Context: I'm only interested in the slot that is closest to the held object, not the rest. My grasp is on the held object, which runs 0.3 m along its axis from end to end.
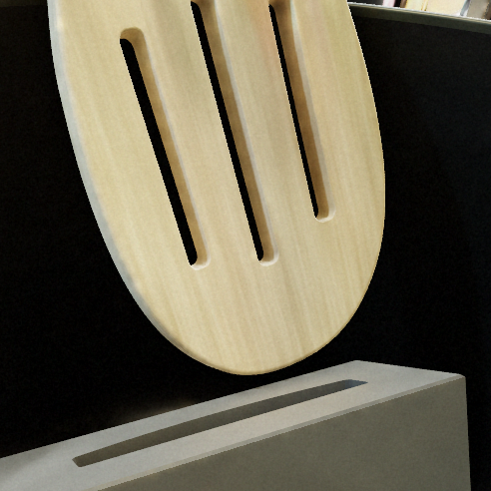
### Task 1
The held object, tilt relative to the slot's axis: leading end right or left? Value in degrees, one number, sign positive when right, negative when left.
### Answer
6

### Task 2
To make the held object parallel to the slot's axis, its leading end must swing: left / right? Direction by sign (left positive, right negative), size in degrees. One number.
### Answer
6

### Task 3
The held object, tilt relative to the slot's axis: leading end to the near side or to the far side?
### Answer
Far side

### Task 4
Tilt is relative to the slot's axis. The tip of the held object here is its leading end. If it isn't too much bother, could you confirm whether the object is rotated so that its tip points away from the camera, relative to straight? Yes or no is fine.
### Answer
Yes

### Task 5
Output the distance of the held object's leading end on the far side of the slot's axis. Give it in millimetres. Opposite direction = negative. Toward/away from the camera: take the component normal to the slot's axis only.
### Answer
24
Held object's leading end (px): (289, 362)
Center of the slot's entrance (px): (226, 417)
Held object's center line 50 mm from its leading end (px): (224, 97)
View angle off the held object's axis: 72°
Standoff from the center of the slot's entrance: 3 mm
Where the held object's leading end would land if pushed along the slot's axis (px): (291, 377)
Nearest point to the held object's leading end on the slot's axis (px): (223, 399)
